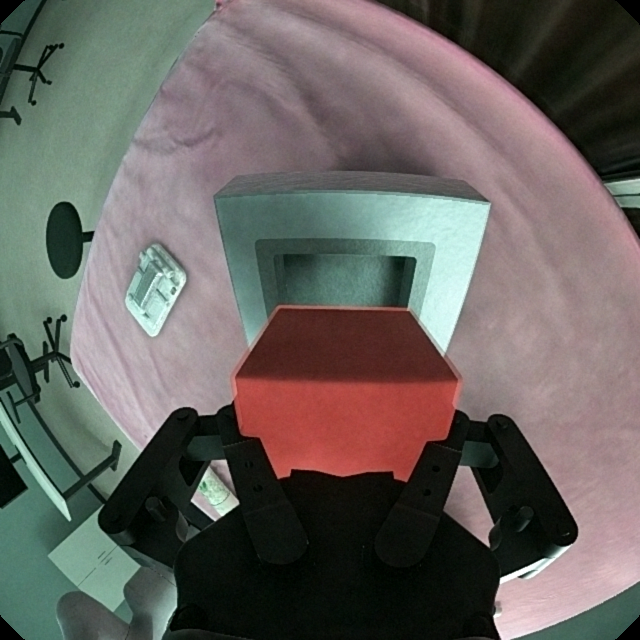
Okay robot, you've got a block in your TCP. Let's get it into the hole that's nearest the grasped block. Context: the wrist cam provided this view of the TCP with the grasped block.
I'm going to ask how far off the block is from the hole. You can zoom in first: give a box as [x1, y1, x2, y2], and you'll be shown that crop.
[190, 210, 570, 590]
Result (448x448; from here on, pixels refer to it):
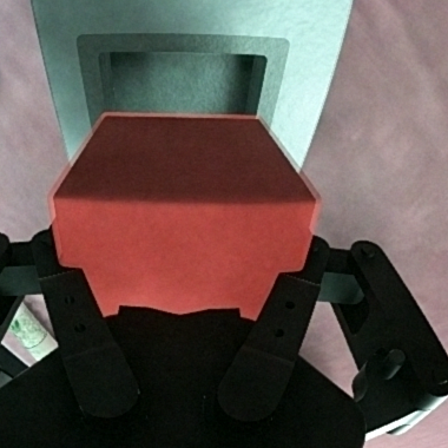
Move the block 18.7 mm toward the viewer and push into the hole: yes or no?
No. Swing the block's rear end 22 deg away from the viewer, pivoting on its leading end. Then make that move, and slide it straight in.
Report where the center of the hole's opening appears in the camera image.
[181, 118]
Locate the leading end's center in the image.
[180, 185]
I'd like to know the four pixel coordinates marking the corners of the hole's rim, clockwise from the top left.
[97, 51], [268, 55], [244, 170], [114, 167]
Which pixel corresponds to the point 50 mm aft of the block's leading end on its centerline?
[179, 254]
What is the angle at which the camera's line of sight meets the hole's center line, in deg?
40 deg
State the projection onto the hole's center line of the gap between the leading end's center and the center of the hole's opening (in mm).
25.7 mm
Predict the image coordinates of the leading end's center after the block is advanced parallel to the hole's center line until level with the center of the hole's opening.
[180, 146]
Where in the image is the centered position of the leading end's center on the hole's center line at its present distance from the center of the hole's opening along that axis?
[181, 157]
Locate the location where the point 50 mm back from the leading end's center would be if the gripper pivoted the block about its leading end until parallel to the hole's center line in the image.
[177, 286]
